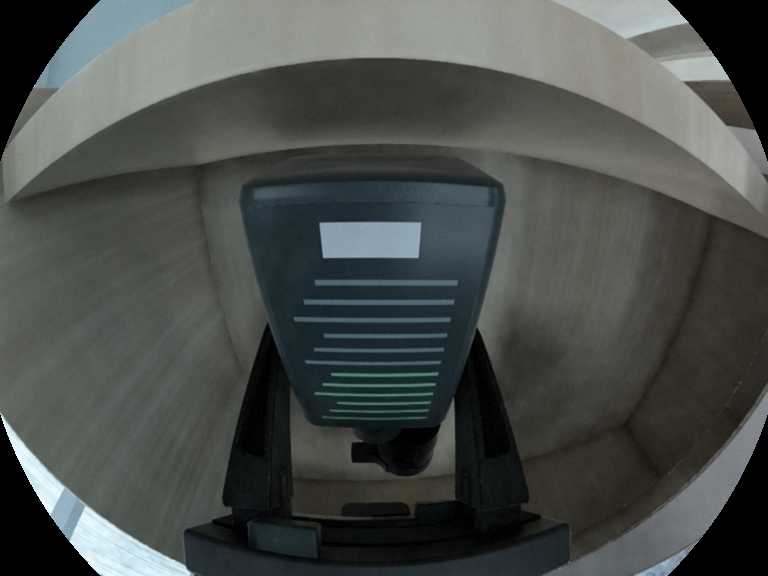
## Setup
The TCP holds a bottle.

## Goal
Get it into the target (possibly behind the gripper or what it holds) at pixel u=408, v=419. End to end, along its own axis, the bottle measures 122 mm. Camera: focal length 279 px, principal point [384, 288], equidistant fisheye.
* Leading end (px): [375, 417]
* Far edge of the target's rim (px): [407, 398]
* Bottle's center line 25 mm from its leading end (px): [375, 392]
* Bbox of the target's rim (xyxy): [379, 398, 437, 442]
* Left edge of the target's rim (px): [378, 419]
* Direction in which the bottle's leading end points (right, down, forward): [-0.01, 0.82, 0.57]
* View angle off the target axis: 39°
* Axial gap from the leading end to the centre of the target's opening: 5.2 mm
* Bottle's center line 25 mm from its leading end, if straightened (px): [374, 384]
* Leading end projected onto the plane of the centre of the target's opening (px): [376, 423]
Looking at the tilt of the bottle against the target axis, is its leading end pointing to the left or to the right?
Left
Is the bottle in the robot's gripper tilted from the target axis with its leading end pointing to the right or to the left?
Left
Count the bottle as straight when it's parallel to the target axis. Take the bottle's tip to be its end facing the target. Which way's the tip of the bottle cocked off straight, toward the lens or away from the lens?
Away
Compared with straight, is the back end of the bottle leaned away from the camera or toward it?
Toward the camera
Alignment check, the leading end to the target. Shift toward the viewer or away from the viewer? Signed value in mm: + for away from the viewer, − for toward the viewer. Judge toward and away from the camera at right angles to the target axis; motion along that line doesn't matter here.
3.4
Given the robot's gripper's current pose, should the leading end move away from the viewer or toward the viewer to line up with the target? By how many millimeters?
3.4 mm away
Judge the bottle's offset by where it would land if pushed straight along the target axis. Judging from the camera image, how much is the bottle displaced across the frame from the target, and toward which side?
17.2 mm toward the left
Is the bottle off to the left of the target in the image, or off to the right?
It's off to the left.
